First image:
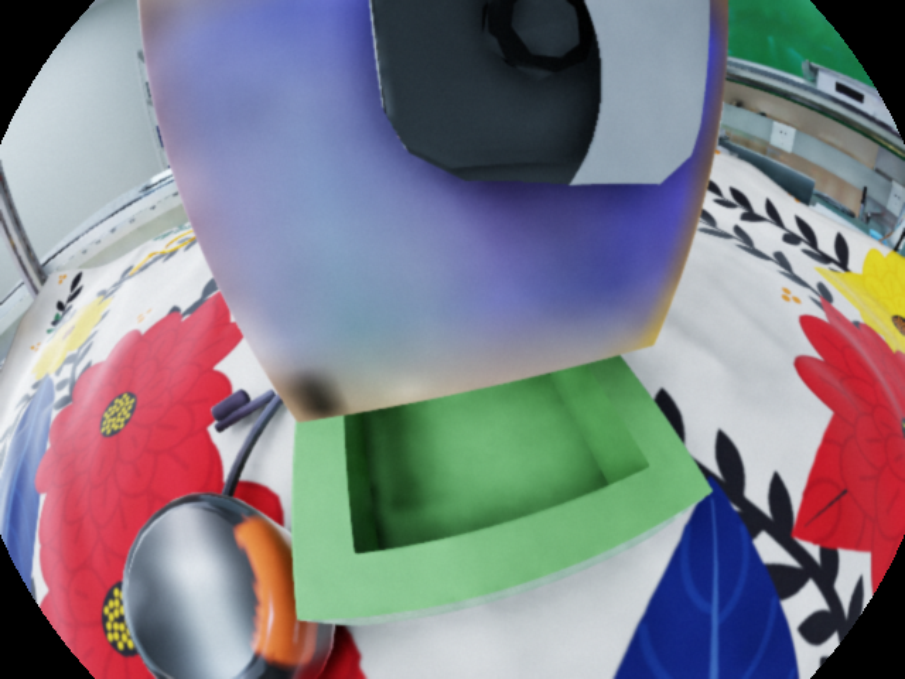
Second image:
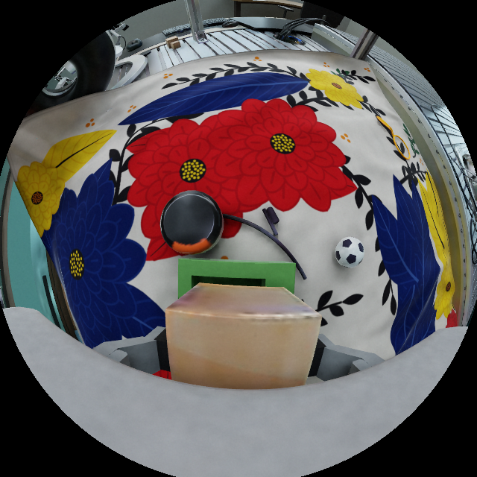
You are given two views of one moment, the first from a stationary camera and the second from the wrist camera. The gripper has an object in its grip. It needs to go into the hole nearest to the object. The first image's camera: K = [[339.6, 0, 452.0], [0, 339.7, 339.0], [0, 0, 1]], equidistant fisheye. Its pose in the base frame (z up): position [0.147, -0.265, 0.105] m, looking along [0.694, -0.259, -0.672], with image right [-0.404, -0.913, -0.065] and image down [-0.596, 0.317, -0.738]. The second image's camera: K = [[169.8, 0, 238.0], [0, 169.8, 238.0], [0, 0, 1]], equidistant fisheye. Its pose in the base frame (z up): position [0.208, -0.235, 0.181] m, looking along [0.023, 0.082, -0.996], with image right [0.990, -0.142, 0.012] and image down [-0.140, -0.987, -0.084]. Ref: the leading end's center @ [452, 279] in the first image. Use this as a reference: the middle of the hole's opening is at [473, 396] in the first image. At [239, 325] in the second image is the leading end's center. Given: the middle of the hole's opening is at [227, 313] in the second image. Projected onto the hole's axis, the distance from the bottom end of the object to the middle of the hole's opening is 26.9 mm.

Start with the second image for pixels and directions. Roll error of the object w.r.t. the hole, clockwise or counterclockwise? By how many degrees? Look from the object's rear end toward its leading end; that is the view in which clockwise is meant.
1.1° clockwise
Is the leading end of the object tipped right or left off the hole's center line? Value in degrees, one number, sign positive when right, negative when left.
0.5
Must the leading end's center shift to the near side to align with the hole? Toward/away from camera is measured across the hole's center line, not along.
no
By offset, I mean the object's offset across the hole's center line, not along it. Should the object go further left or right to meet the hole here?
left
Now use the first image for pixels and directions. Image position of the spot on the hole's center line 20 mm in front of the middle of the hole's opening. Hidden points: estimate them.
[470, 333]
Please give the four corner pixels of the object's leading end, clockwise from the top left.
[325, 244], [528, 213], [655, 346], [296, 424]
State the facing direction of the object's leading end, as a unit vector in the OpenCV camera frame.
[0.06, 0.73, 0.68]
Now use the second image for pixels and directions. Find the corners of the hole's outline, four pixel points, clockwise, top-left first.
[191, 275], [265, 278], [260, 344], [192, 340]
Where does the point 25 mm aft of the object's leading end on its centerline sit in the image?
[239, 342]
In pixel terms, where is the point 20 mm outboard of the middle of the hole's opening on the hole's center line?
[225, 322]
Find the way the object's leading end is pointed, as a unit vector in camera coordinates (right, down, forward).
[0.00, 0.08, 1.00]
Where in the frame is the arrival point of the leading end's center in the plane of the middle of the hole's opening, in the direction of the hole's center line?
[238, 312]
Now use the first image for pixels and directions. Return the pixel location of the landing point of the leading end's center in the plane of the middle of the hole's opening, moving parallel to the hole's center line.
[459, 368]
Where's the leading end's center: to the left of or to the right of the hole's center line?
left
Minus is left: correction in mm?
3.0 mm
